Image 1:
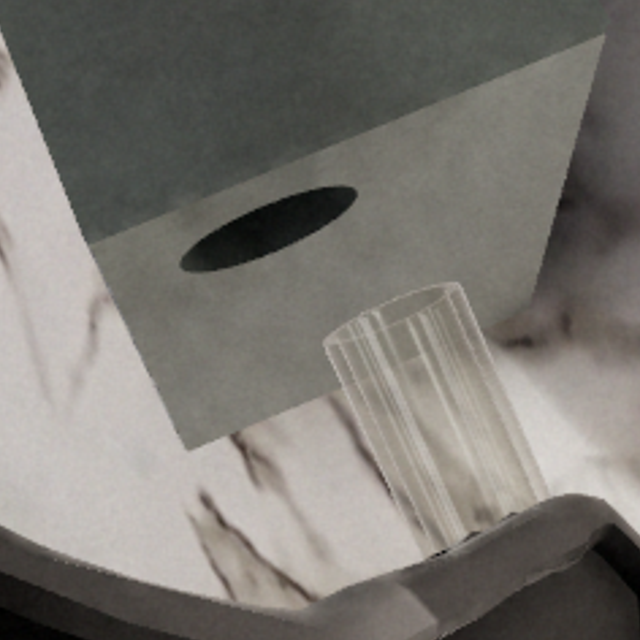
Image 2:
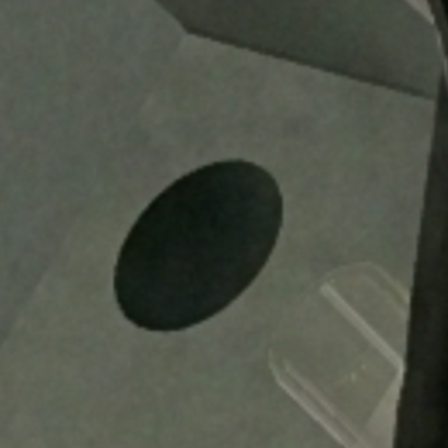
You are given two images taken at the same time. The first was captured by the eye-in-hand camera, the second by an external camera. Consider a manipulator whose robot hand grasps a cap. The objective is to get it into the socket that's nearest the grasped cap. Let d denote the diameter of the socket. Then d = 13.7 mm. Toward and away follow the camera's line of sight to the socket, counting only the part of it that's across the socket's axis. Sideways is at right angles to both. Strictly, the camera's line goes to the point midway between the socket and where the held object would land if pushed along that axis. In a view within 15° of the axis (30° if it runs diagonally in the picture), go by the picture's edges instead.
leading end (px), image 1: (391, 313)
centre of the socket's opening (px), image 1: (268, 230)
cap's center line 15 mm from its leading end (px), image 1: (479, 511)
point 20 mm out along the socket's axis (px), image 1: (379, 489)
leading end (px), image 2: (333, 326)
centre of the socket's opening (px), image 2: (198, 246)
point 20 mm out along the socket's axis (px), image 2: (369, 408)
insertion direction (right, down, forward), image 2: [-0.53, -0.53, 0.66]
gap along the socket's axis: 9.1 mm
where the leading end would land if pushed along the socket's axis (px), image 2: (257, 254)
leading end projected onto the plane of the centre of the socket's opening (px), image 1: (340, 198)
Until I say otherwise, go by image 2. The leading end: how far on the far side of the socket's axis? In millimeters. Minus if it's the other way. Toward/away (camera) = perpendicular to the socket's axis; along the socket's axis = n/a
5.1
